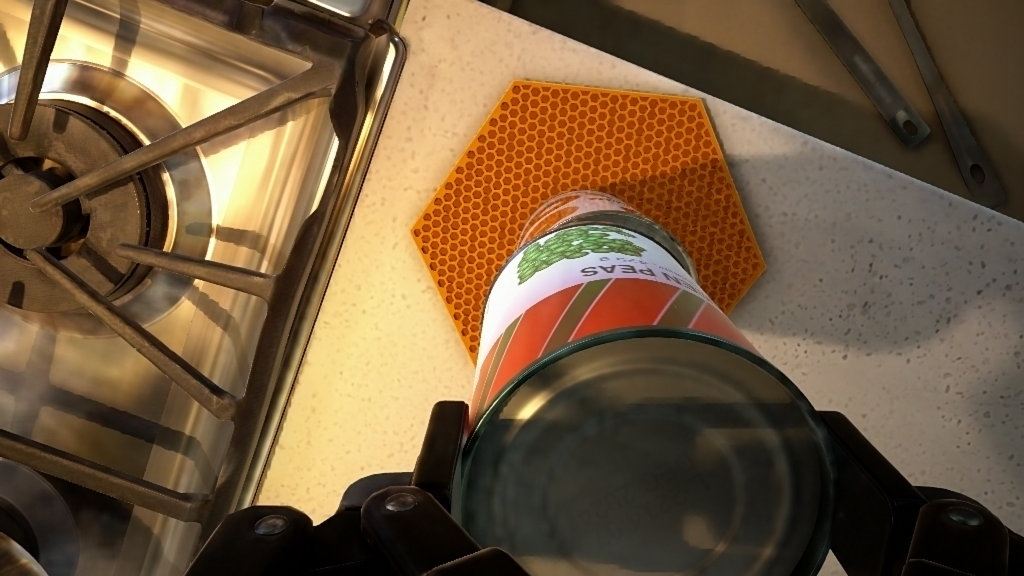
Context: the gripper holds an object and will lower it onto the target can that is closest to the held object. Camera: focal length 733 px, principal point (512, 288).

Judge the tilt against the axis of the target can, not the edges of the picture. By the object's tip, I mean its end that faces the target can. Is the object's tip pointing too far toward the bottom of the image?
No
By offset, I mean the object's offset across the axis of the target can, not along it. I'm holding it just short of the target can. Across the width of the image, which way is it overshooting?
To the left.
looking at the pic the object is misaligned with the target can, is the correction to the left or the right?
to the right
